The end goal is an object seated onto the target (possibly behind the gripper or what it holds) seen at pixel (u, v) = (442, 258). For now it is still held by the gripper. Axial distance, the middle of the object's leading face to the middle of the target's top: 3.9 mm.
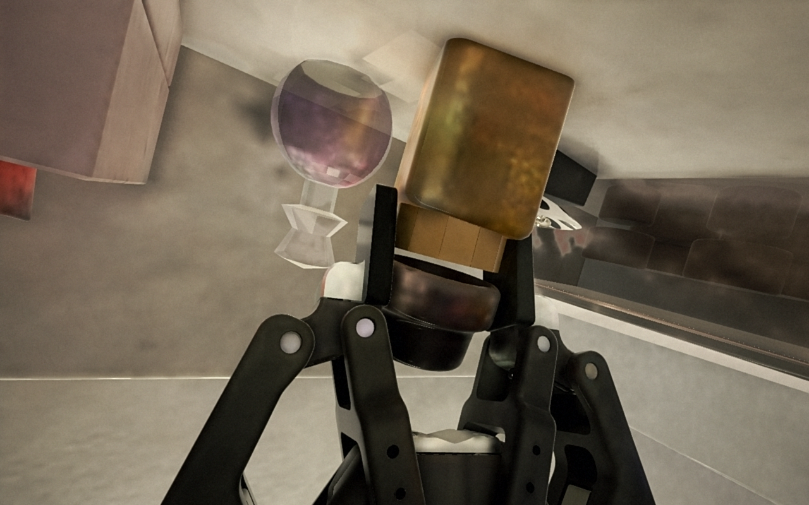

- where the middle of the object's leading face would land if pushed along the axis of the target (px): [440, 258]
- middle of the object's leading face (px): [437, 268]
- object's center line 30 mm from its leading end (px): [413, 349]

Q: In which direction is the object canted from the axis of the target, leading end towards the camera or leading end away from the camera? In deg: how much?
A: towards, 3°

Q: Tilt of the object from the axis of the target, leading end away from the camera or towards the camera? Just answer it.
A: towards

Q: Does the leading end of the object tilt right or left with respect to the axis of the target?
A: right
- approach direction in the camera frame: [0.24, -0.97, -0.03]
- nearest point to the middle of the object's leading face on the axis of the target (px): [439, 269]
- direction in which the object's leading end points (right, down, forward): [0.28, -0.96, -0.08]
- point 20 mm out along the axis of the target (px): [428, 313]

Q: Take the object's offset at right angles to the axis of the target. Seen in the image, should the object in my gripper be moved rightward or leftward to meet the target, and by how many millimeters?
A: Rightward, 0.7 mm

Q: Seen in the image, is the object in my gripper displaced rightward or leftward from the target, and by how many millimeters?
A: Leftward, 0.7 mm
